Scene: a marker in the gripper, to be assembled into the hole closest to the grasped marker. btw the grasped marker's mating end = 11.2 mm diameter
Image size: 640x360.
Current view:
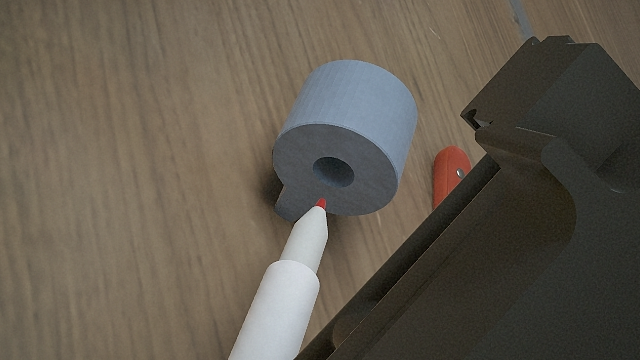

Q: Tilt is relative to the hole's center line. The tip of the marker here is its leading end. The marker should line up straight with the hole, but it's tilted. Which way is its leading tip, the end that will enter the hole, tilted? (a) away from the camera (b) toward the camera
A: a
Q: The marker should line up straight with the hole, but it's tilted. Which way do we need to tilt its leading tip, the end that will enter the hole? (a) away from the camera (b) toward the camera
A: b
